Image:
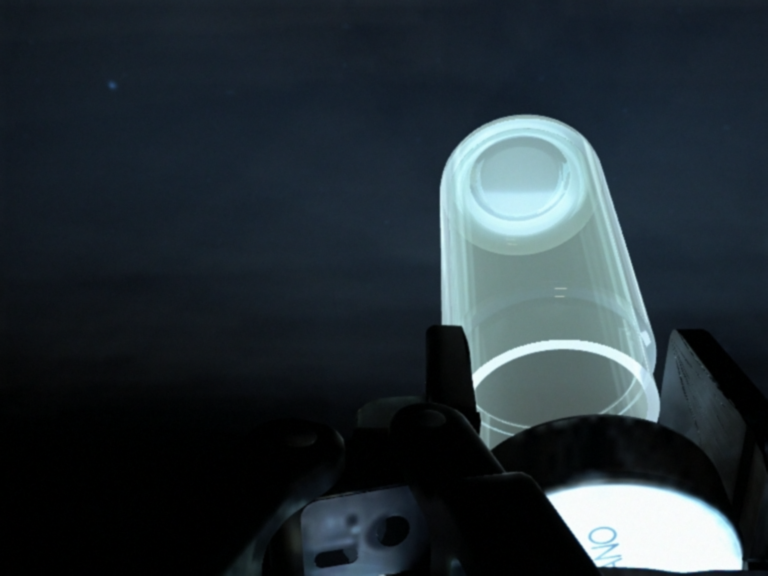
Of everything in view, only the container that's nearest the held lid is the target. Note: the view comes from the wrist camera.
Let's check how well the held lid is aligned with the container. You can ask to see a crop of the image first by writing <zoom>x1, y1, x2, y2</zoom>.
<zoom>358, 166, 768, 576</zoom>
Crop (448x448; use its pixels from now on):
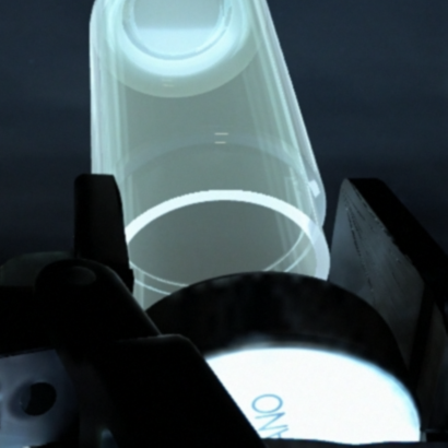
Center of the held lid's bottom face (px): (250, 374)
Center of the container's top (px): (216, 273)
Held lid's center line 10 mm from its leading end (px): (261, 428)
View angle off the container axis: 46.3°
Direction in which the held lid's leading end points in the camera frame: [0.03, -0.57, 0.82]
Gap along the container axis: 21.9 mm
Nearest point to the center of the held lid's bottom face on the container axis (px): (231, 376)

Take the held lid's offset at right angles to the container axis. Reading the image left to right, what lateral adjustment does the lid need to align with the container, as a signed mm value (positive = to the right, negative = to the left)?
-2.9 mm

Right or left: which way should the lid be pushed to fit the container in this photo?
It should be pushed to the left.

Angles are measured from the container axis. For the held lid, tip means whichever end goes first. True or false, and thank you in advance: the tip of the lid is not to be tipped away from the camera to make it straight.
True

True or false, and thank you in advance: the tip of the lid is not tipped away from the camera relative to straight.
False

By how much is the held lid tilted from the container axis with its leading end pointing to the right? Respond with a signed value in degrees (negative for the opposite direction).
-1.7
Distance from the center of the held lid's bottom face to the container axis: 2.9 mm
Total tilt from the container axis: 2.9°
